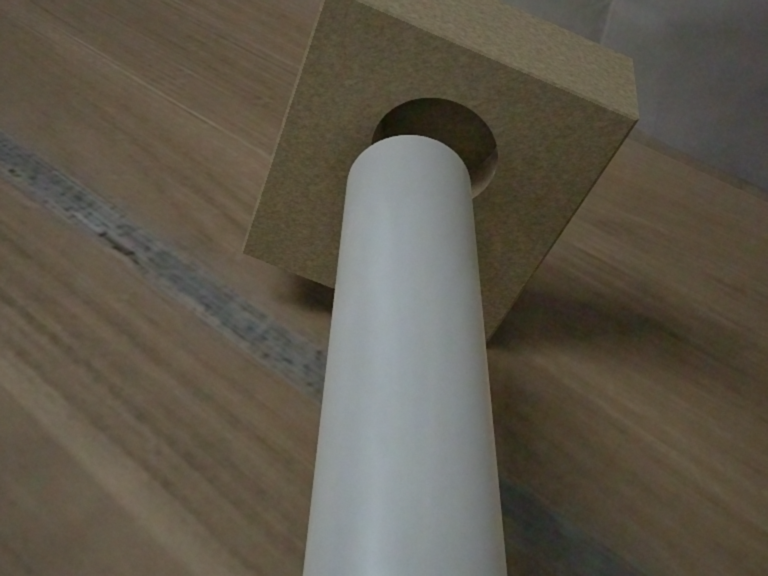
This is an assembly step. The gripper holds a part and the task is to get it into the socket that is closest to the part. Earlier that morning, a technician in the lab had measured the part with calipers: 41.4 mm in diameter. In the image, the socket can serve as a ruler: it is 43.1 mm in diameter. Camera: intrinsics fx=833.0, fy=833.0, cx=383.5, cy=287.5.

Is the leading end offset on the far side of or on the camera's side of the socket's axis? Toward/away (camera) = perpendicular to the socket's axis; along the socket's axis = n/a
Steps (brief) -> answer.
Leading end at (408, 186), socket at (433, 155)
Gap along the axis ≈ 9.7 mm
Pushed straight in, it lands at (412, 170)
Its miss has a component of 20.0 px away from the camera
Scale that way ≈ 2.47 px/mm
Offset = 20.0 / 2.47 = 8.1 mm
Answer: far side
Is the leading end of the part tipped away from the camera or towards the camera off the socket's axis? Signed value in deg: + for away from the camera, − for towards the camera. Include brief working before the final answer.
If it were straight, the part would be seen about 35° from end-on
It's seen about 33° from end-on
Its back end leans 35 - 33 = 2° towards the camera, so its leading end points away from the camera
Answer: +2
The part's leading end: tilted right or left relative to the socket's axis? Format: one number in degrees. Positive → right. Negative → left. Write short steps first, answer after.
Leading end at (408, 186)
50 mm back along its center line: (407, 281)
If it were straight, that would be at (383, 283)
The difference has a component of 23.2 px right
At about 3.44 px/mm, that's 23.2 / 3.44 = 6.7 mm
Its back end leans asin(6.7 / 50) = 8° that way, so its leading end points left
Answer: -8
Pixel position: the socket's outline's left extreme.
(371, 140)
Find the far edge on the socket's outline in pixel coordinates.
(421, 205)
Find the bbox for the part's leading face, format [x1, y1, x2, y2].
[347, 132, 469, 235]
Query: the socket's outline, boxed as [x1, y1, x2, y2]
[371, 97, 497, 207]
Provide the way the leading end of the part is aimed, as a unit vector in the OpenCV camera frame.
[0.03, -0.65, 0.76]
